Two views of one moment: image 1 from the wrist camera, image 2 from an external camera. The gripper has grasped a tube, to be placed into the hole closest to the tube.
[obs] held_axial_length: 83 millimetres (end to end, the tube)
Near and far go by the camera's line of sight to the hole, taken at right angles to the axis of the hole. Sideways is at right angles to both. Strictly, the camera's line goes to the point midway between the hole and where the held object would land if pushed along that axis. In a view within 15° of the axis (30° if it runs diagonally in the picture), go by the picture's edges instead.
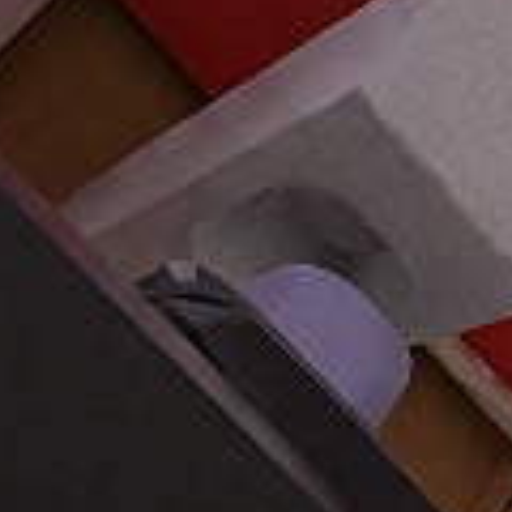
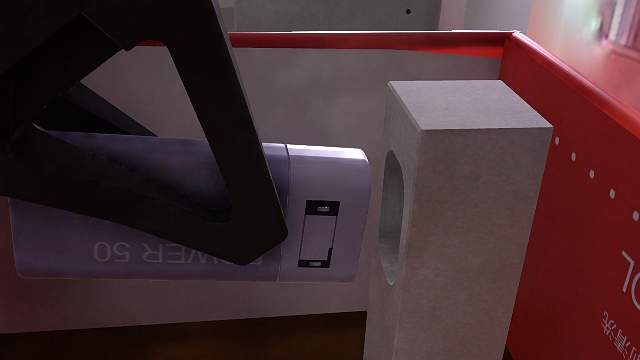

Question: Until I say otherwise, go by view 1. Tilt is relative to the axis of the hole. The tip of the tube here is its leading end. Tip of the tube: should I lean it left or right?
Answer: Right.
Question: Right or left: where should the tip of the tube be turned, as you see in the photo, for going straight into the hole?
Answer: right
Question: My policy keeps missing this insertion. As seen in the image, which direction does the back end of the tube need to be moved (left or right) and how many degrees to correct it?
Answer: Left, 2.4 degrees
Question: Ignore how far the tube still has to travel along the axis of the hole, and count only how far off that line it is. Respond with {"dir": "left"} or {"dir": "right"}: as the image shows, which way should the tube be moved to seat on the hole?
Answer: {"dir": "left"}
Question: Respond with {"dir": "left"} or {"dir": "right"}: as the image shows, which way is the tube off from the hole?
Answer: {"dir": "right"}
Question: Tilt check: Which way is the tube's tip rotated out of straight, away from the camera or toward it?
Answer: The tip is rotated 4.8° away from the camera.
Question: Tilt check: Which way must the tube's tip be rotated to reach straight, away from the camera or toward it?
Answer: The tip must be rotated 4.8° toward the camera.
